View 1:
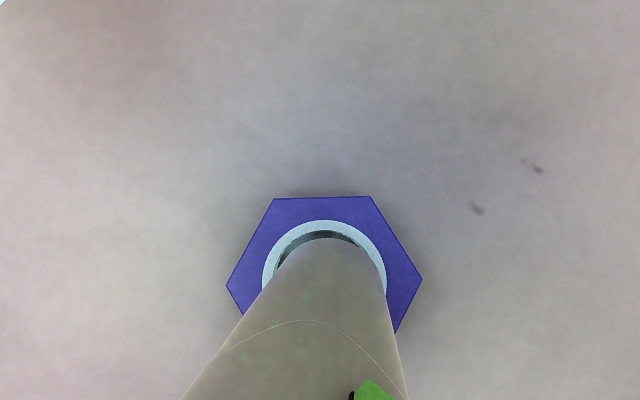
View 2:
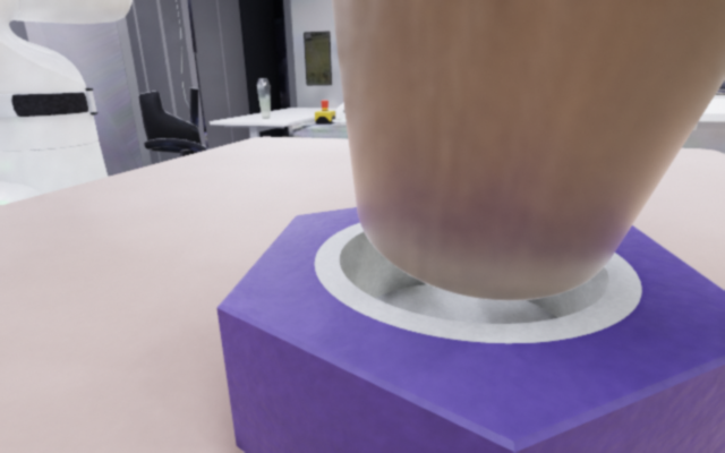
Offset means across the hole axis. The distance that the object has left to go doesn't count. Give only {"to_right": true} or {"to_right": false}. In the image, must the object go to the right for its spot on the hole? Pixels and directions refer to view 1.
{"to_right": false}
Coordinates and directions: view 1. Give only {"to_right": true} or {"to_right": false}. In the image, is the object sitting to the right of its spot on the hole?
{"to_right": true}
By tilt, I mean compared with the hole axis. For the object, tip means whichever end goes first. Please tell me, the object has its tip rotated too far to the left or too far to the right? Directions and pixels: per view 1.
Too far to the right.
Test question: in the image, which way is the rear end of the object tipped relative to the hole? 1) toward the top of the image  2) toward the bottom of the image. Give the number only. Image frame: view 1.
2
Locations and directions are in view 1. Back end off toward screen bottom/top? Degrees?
Toward screen bottom, 20°
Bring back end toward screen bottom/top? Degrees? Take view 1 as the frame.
Toward screen top, 20°
